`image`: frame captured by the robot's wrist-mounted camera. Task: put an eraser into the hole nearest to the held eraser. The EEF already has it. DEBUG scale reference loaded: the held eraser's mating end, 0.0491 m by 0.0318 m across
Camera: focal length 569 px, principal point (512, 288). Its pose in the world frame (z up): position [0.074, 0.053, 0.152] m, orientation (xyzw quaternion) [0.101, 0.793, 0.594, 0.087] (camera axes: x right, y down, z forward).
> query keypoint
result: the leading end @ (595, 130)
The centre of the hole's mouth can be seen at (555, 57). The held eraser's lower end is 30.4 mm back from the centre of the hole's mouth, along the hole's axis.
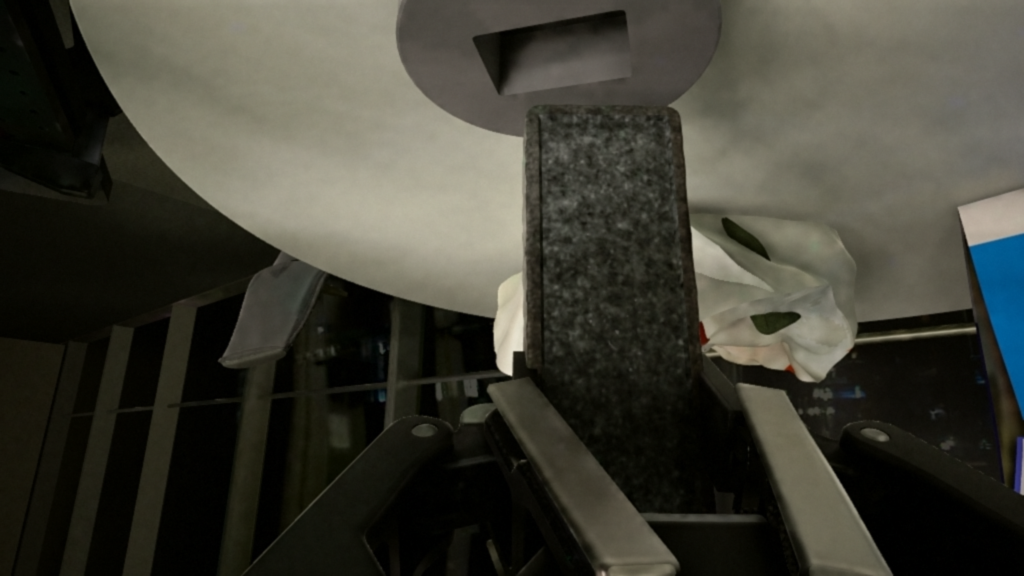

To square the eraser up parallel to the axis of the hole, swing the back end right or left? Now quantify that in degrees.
Left, 1°
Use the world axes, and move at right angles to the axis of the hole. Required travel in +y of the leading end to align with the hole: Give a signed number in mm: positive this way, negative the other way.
-1.5
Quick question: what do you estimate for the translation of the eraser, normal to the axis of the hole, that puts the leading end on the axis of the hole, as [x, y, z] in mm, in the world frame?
[13.2, -1.5, 0.0]
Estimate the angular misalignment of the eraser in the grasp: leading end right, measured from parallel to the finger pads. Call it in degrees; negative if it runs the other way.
0
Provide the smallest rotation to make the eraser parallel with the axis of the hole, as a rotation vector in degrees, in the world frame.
[0, 1, 0]
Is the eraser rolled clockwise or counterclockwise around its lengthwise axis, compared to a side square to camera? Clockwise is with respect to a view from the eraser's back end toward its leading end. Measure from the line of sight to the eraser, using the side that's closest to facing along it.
Clockwise
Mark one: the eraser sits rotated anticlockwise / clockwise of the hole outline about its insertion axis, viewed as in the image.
clockwise
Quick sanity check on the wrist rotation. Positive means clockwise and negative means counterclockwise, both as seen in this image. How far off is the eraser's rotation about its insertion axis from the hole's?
16°
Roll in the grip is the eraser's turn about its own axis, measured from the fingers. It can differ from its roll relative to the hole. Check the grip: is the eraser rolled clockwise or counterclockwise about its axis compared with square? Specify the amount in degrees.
0°
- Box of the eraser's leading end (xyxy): [526, 101, 675, 153]
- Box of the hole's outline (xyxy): [470, 8, 633, 96]
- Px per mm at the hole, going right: 2.8
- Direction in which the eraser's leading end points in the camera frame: [0.00, -0.96, 0.28]
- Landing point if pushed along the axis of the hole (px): (593, 54)
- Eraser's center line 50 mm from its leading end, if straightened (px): (598, 270)
